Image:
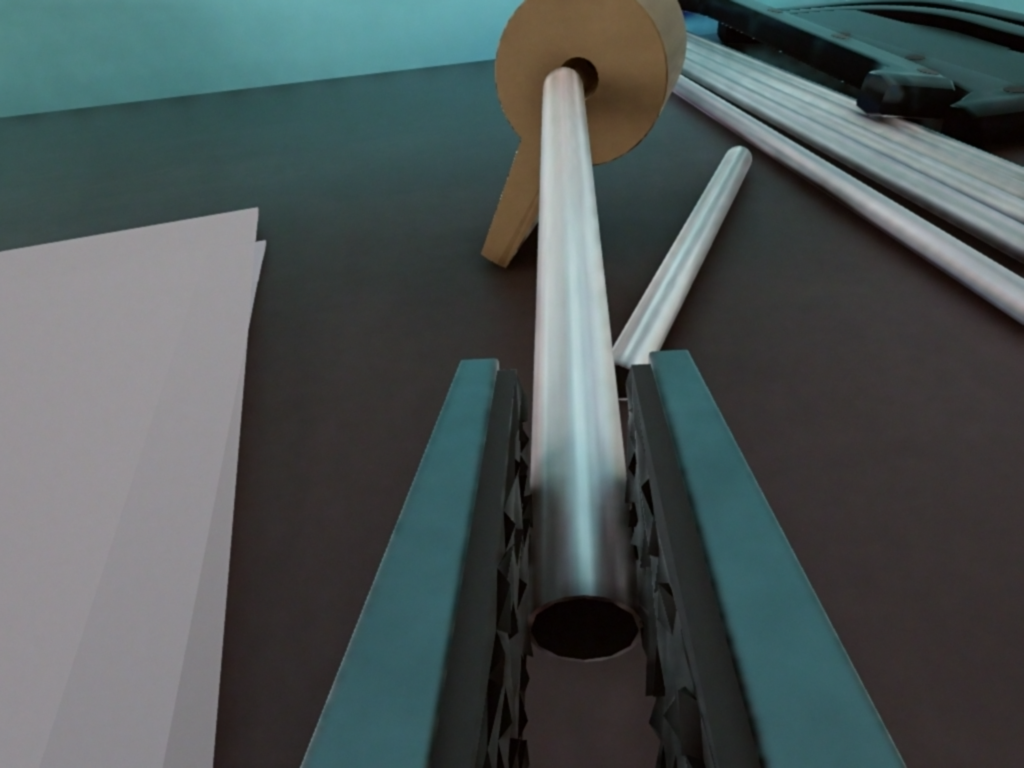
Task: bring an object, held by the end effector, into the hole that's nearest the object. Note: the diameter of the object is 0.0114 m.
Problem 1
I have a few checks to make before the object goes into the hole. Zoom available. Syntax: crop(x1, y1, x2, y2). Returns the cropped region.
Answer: crop(470, 0, 620, 150)
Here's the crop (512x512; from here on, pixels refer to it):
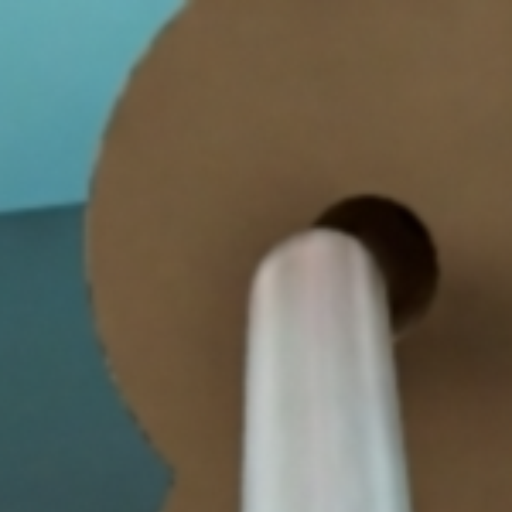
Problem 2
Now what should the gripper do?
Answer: Swing the object's tail end 15° left, pivoting on its leading end. Shift the object 3 mm right and 1 mm up in the image. Then push it straight in.
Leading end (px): x=317, y=300
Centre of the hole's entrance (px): x=368, y=271
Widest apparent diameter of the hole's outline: 151 px
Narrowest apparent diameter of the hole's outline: 138 px
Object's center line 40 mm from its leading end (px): x=324, y=470
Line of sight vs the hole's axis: 19°
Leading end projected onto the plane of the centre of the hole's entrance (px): x=338, y=279
